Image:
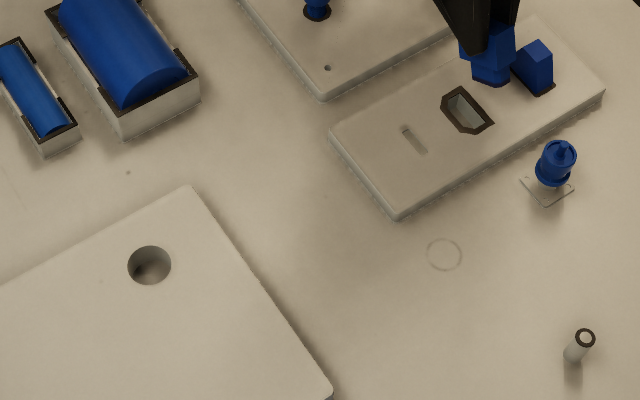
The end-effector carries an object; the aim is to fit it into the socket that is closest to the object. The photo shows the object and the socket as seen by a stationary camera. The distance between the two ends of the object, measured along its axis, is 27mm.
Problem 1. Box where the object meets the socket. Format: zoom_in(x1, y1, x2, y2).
zoom_in(410, 20, 560, 170)
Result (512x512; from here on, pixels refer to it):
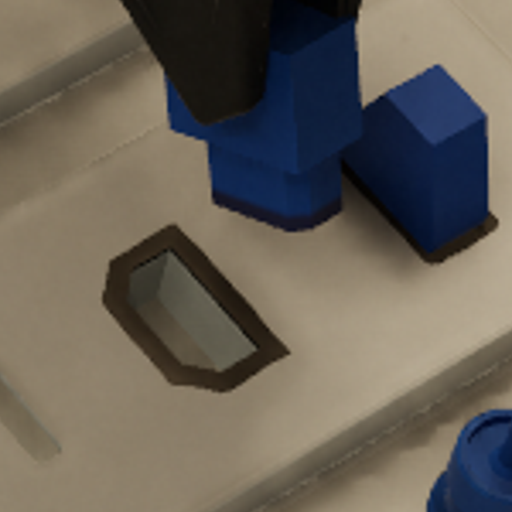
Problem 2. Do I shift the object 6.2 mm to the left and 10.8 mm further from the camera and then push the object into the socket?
No. That move goes the wrong way. Tilt the object's rear end 19 deg to the right and 21 deg nearer to the camera, pivoting on its lower end. Shift the object 6.2 mm to the left and 10.8 mm nearer to the camera. Then guide it straight in.
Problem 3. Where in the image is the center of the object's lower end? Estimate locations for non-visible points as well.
(271, 204)
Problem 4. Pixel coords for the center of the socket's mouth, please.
(185, 314)
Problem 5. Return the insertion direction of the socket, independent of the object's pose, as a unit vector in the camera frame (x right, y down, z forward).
[-0.04, 0.48, 0.88]
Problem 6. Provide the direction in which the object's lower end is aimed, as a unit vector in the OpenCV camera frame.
[0.17, 0.80, 0.58]
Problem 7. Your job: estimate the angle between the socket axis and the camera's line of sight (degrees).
35
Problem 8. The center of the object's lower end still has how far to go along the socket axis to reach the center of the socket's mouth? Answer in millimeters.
12.6 mm
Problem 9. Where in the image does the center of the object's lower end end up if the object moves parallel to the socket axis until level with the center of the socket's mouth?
(253, 262)
